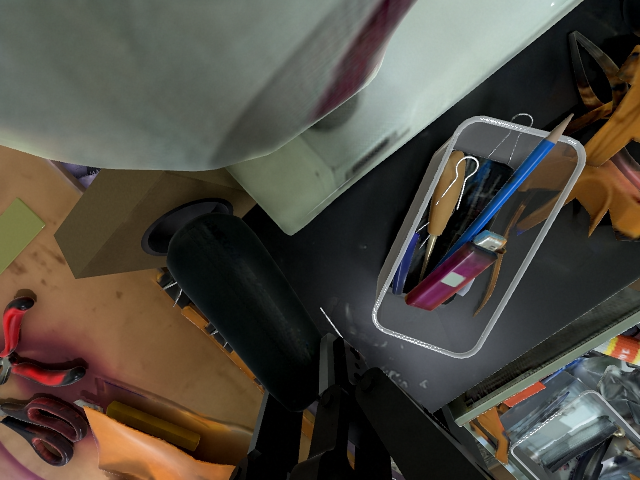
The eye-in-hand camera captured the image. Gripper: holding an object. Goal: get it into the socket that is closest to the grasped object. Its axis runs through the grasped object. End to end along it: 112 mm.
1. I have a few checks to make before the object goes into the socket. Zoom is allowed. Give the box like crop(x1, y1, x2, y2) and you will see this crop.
crop(30, 120, 340, 430)
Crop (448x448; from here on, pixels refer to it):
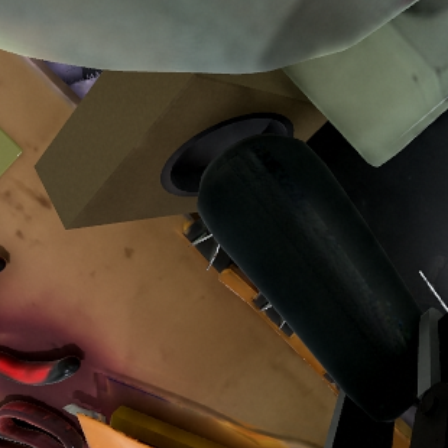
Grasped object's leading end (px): (247, 167)
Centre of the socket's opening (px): (233, 157)
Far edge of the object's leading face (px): (260, 187)
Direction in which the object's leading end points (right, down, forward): [-0.65, -0.70, 0.29]
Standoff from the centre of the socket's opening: 11.4 mm
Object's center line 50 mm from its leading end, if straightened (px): (309, 263)
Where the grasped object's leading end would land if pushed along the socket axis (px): (234, 146)
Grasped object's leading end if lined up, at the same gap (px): (246, 176)
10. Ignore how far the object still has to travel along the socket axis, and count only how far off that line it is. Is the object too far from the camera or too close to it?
Too close to the camera, by 8.0 mm.
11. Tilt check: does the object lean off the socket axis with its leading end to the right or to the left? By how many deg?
Left, 4°
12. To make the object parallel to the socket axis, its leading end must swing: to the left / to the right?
Right
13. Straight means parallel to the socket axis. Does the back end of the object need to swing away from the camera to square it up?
Yes
